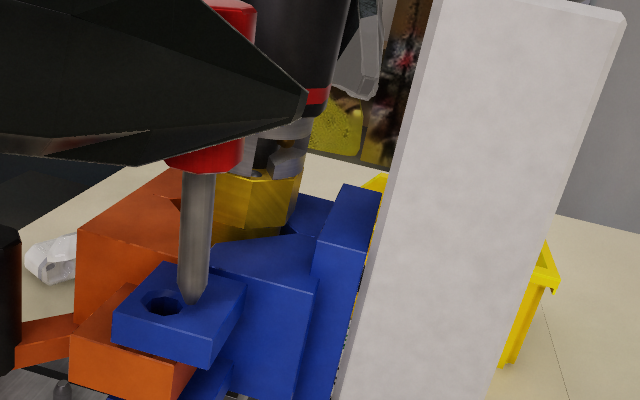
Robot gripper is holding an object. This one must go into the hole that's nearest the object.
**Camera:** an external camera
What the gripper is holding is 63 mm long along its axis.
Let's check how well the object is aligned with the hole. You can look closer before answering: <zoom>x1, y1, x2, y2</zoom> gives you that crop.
<zoom>130, 150, 330, 350</zoom>
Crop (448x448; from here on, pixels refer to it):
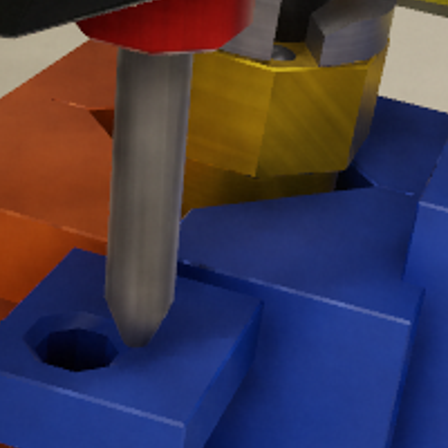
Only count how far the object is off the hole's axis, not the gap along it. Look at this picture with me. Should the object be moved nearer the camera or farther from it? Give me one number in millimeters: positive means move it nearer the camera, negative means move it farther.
-1.3 mm
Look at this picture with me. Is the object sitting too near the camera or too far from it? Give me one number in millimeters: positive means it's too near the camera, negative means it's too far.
+1.3 mm
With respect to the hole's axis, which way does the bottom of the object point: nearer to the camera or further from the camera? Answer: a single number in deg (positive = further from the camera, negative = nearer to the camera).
1.2
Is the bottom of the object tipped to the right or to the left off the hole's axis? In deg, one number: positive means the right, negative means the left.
3.0
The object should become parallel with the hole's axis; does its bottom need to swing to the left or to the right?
Left
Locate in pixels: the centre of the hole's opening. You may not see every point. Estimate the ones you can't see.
[78, 340]
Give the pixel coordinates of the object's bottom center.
[136, 342]
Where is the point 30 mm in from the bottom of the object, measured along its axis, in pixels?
[155, 56]
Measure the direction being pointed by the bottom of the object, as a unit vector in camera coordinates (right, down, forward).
[-0.14, 0.90, 0.41]
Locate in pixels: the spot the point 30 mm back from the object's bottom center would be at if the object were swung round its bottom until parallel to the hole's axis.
[173, 55]
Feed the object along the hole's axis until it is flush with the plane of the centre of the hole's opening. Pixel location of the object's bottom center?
[135, 352]
